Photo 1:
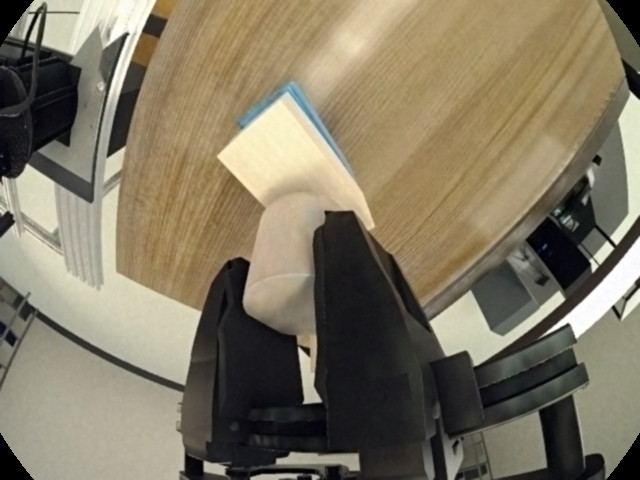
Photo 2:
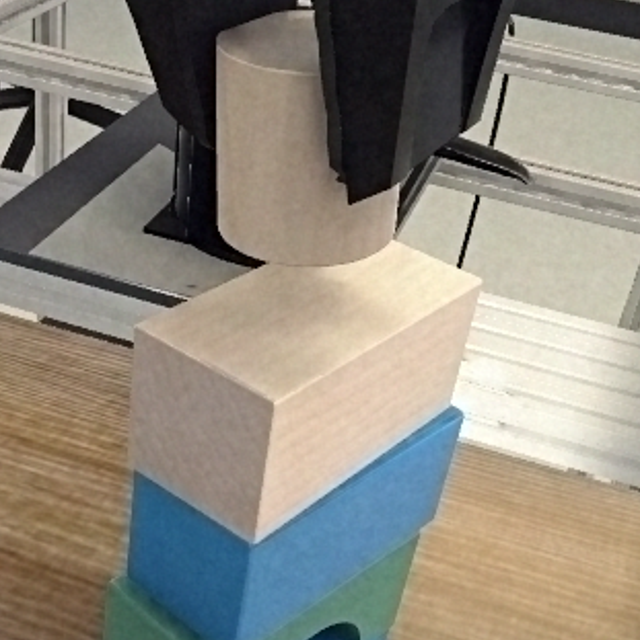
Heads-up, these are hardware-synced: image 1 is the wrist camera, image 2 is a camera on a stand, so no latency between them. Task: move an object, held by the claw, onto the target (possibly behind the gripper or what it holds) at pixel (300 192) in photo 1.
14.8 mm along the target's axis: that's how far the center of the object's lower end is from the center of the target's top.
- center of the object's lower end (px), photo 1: (304, 228)
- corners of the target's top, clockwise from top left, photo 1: (213, 155), (280, 99), (376, 228), (316, 261)
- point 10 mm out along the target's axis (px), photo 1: (299, 207)
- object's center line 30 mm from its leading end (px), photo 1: (301, 311)
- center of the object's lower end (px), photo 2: (306, 225)
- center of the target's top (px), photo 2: (320, 299)
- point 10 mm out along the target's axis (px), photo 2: (328, 247)
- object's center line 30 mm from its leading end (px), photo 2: (314, 39)
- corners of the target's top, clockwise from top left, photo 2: (133, 322), (355, 220), (485, 279), (273, 404)
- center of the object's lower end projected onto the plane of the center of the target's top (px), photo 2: (294, 304)
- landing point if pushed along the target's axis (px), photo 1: (305, 205)
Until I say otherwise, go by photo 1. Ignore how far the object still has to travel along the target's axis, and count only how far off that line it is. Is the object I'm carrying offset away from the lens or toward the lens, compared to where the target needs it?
It's offset away from the lens.
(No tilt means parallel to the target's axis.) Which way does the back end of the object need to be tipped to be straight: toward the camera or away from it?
The back end needs to be tipped toward the camera.
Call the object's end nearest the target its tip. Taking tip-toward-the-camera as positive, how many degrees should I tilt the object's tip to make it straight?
-5 degrees
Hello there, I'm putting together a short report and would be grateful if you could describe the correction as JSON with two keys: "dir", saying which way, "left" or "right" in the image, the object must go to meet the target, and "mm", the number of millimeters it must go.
{"dir": "left", "mm": 2}
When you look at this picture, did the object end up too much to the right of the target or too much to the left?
right
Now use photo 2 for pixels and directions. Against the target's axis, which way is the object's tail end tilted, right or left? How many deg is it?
left, 5°
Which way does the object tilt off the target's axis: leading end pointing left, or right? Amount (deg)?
right, 5°
